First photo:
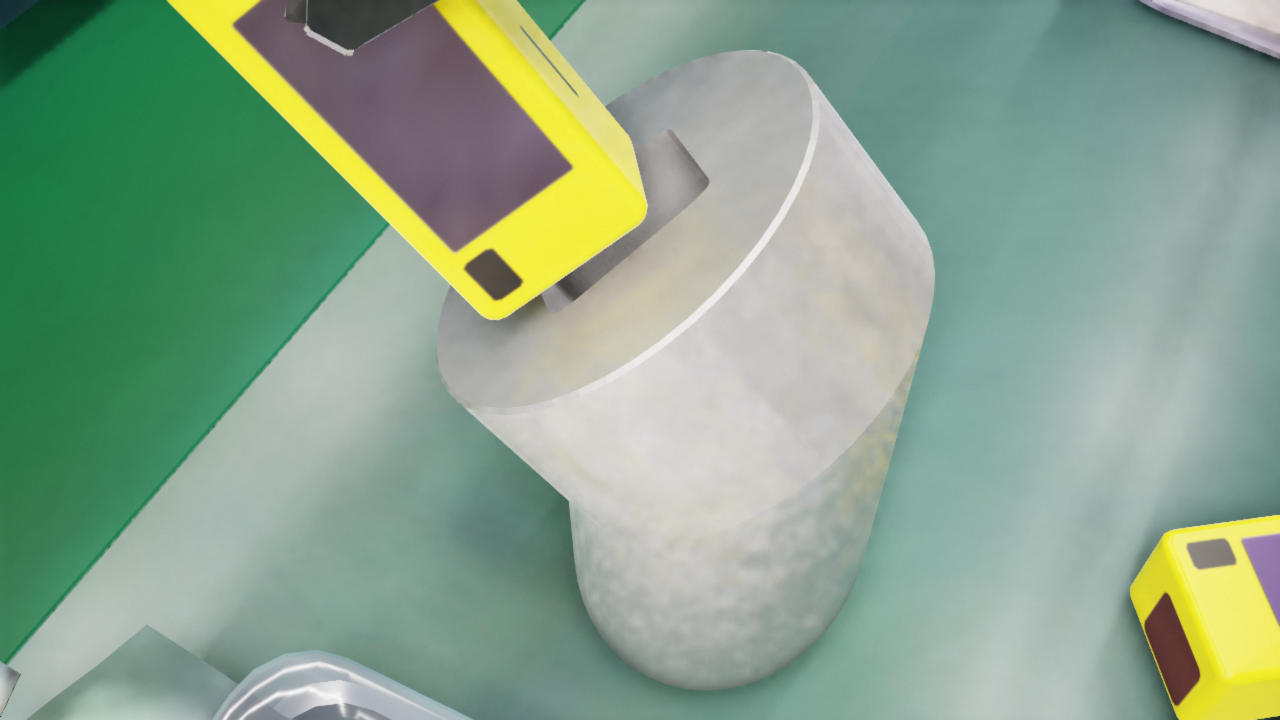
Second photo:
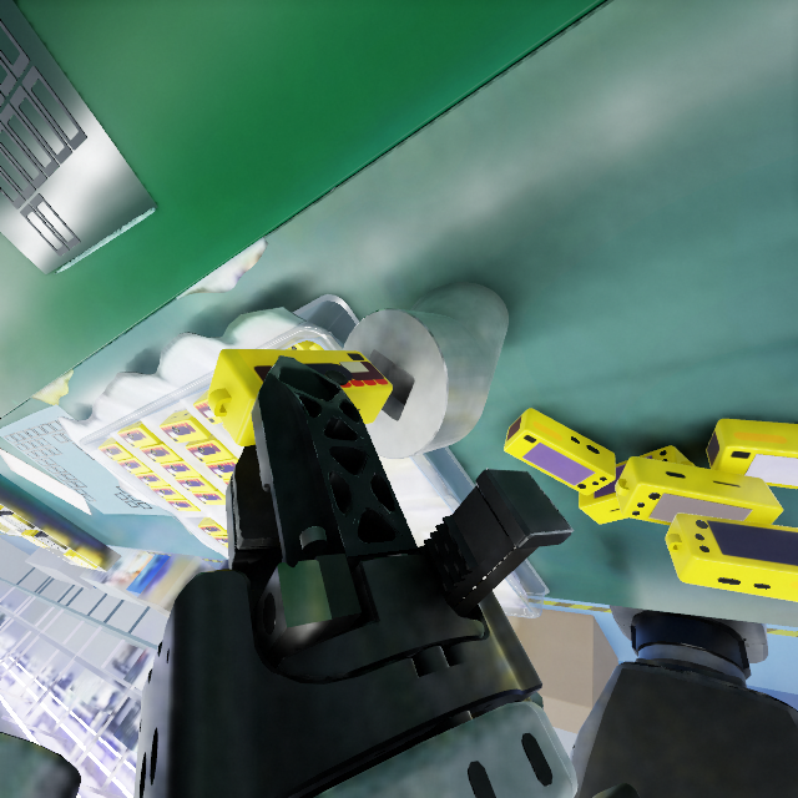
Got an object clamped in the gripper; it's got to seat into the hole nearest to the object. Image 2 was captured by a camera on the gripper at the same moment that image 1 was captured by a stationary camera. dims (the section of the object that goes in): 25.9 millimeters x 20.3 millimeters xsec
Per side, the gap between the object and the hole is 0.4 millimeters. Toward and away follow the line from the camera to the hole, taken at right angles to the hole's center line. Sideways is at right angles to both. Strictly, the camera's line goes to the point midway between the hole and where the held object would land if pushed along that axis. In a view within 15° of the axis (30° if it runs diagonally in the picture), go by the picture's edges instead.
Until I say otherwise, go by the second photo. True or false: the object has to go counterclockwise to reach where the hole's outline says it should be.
True.
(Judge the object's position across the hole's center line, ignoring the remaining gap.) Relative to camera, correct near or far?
Near
